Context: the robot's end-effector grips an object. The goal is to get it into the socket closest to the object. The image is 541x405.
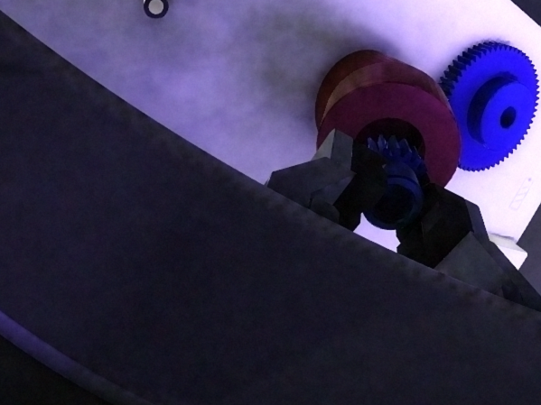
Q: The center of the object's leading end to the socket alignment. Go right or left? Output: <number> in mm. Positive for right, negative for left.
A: 2

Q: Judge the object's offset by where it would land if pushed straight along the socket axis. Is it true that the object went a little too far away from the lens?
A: No

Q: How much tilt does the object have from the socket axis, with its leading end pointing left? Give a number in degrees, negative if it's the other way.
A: 6

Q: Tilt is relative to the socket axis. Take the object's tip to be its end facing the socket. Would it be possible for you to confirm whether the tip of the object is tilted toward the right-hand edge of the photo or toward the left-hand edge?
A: It is tilted toward the left-hand edge.

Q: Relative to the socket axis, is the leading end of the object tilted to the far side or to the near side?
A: far side

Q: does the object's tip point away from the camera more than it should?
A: yes

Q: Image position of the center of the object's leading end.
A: (384, 171)

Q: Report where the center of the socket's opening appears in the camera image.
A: (389, 151)

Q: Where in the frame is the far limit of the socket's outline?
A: (390, 182)

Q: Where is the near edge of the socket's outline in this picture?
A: (388, 117)

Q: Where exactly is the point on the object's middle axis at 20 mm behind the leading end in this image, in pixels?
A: (392, 203)

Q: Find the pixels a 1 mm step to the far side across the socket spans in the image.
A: 2.7

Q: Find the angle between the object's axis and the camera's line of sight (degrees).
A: 25°

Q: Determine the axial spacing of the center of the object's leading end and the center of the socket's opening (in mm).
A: 20 mm

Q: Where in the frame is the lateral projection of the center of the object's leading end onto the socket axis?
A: (390, 181)

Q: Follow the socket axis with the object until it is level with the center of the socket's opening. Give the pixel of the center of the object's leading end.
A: (383, 142)
